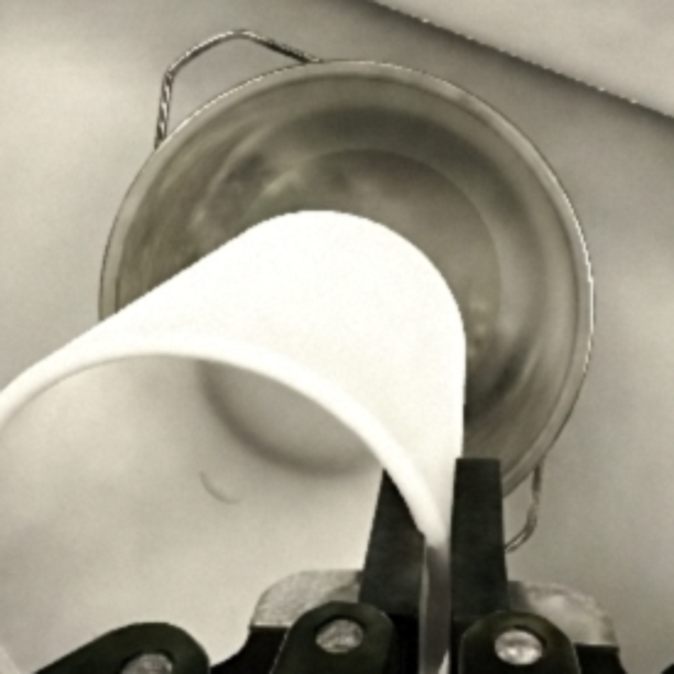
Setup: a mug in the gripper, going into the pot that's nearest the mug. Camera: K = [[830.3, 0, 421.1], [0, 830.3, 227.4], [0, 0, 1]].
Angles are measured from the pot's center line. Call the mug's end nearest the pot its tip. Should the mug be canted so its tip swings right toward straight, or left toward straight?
Left

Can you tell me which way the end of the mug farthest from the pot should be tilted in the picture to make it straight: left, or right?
Right

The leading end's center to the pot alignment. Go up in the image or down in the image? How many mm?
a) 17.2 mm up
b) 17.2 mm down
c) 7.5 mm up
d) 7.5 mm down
c

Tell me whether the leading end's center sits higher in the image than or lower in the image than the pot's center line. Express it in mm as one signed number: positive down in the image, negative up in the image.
7.5

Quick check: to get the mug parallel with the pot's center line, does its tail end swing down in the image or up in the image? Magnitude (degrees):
Up, 13 degrees

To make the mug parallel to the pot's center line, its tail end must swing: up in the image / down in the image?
Up

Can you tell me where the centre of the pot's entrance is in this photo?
[346, 308]

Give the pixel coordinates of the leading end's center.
[326, 345]

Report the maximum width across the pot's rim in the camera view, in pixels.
466 px

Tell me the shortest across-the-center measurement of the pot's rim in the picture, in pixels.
459 px

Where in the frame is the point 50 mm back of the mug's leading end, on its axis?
[263, 456]

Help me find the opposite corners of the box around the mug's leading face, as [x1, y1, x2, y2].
[192, 210, 464, 470]

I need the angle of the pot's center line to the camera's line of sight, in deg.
8 degrees

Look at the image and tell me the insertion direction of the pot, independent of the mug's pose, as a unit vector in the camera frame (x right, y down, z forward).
[0.00, -0.02, 1.00]

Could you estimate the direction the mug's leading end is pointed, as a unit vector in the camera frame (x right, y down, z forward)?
[0.11, -0.25, 0.96]

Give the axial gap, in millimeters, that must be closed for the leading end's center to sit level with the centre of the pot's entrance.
Can't tell exactly when looking along the axis: about 0 to 13 mm. A look from the side would settle it.

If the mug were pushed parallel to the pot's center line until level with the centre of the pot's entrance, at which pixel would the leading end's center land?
[330, 339]
